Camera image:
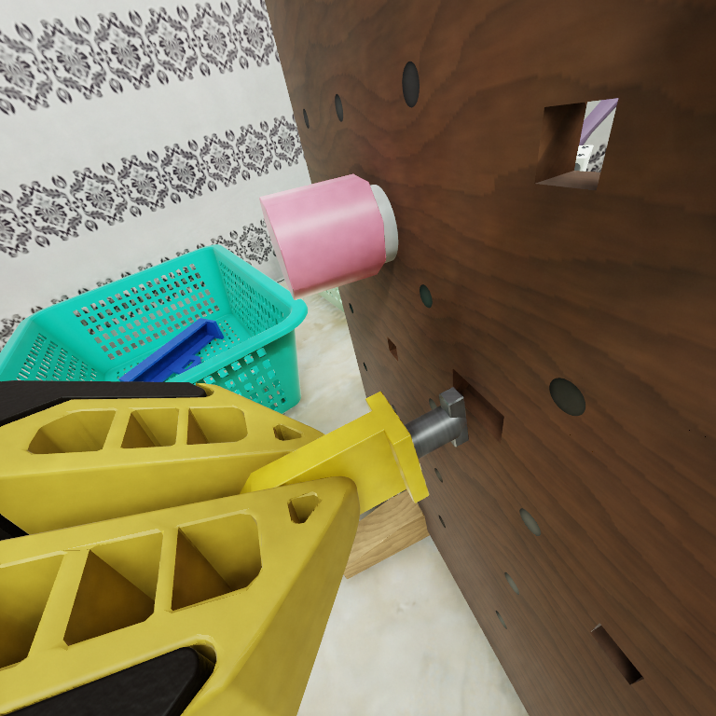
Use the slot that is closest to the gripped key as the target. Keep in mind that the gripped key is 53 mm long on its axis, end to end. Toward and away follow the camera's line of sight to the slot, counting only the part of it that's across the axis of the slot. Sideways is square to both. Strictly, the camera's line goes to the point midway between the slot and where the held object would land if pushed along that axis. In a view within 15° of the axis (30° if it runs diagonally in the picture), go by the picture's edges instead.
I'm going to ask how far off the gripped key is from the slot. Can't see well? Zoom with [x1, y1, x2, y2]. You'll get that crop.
[280, 270, 560, 550]
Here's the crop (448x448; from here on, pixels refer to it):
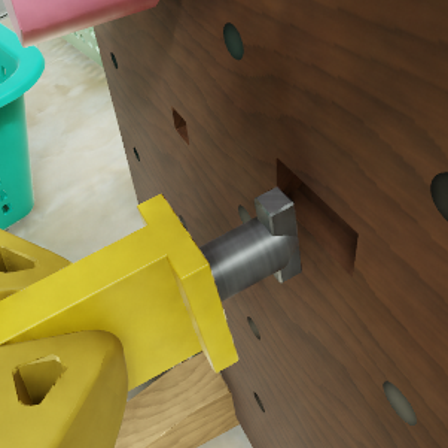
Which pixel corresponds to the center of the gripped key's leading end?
[291, 230]
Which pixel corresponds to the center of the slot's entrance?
[312, 213]
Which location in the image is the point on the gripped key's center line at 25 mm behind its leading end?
[137, 313]
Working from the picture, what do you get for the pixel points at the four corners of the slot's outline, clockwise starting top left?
[276, 156], [359, 234], [354, 277], [277, 197]
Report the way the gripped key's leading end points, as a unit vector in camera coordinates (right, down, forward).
[0.89, -0.44, 0.11]
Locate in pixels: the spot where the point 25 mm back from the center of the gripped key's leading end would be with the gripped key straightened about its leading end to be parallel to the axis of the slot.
[133, 302]
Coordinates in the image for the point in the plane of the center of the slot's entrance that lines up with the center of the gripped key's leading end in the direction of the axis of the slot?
[316, 218]
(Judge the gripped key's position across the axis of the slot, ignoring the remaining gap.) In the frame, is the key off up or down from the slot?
down
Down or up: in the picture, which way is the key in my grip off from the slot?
down
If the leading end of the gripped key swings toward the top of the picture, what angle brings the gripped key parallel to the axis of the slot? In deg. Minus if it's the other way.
-3.4
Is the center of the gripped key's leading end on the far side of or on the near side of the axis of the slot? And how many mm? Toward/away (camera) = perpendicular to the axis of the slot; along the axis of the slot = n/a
Near side, 0.1 mm
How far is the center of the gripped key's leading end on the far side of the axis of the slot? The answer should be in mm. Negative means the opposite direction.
-0.1
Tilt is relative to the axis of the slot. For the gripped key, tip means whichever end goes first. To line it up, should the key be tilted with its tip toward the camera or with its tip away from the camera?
Tilt it 4.3° with its tip away from the camera.
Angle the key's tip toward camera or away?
away
